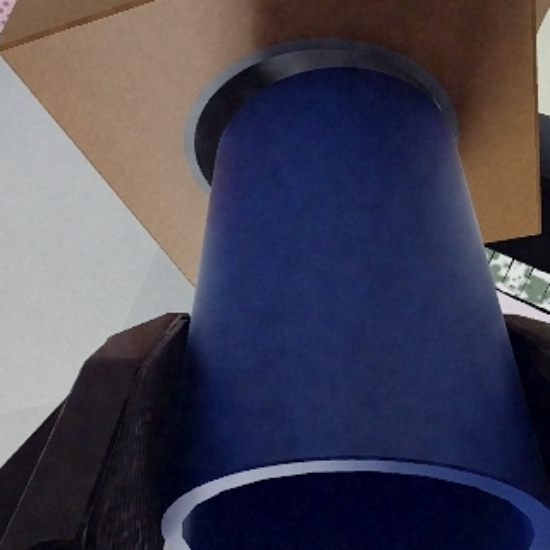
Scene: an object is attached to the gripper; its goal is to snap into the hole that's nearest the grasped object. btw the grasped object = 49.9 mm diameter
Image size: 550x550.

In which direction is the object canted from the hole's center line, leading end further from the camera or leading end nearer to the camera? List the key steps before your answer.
If it were straight, the object would be seen about 47° from end-on
It's seen about 40° from end-on
Its tail end leans 47 - 40 = 7° nearer to the camera, so its leading end points further from the camera
Final answer: further

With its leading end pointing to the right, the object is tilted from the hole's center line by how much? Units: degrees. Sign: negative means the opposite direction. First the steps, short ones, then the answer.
Leading end at [334, 172]
50 mm back along its center line: [344, 380]
If it were straight, that would be at [342, 398]
The difference has a component of 2.2 px to the right
At about 6.33 px/mm, that's 2.2 / 6.33 = 0.3 mm
Its tail end leans asin(0.3 / 50) = 0° that way
Final answer: 0

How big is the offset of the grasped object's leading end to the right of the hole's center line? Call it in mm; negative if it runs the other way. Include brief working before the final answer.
Leading end at [334, 172], hole at [318, 154]
Gap along the axis ≈ 5.1 mm
Pushed straight in, it lands at [333, 154]
Its miss has a component of 14.8 px to the right
Scale that way ≈ 4.66 px/mm
Offset = 14.8 / 4.66 = 3.2 mm
Final answer: 3.2

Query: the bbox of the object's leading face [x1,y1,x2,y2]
[216, 66, 455, 252]

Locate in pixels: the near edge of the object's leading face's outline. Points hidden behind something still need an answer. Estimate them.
[332, 66]

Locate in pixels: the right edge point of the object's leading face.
[455, 167]

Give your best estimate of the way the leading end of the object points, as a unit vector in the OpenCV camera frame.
[0.04, -0.72, 0.69]

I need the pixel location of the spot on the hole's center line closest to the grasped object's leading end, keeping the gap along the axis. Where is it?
[319, 171]

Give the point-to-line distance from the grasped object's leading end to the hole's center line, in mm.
3.2 mm
